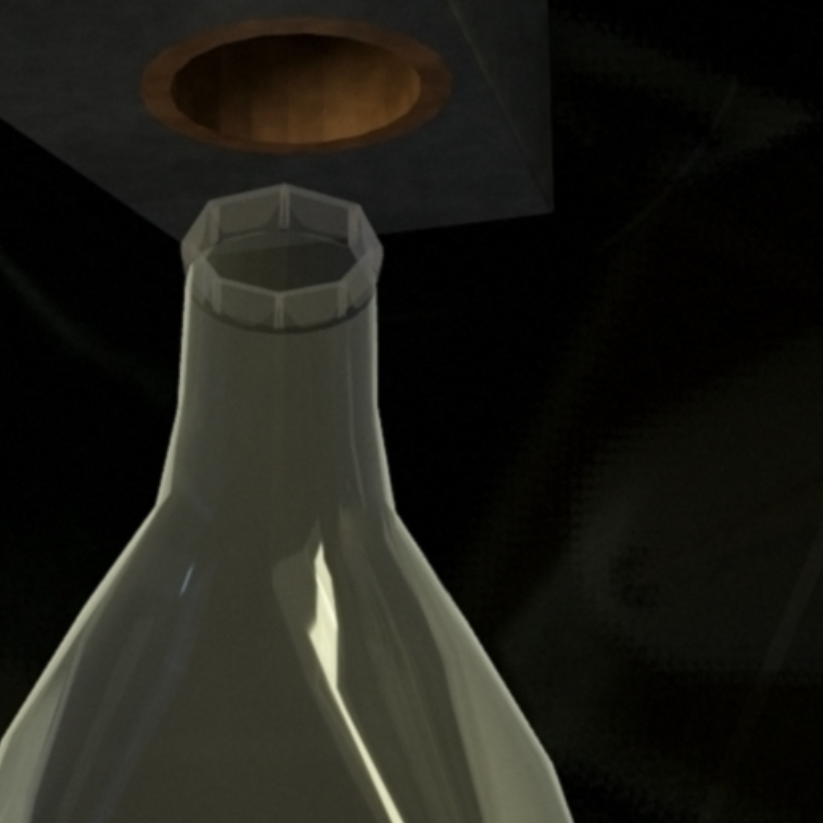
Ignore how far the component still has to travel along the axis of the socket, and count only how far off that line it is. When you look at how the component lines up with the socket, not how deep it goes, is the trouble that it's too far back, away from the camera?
Yes

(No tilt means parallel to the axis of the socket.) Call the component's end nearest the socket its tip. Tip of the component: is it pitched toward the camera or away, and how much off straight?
Away, 16°

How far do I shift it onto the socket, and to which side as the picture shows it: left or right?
2 mm to the right

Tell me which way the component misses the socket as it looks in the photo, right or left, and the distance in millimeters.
Left, 2 millimeters

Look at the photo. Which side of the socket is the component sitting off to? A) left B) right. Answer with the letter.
A
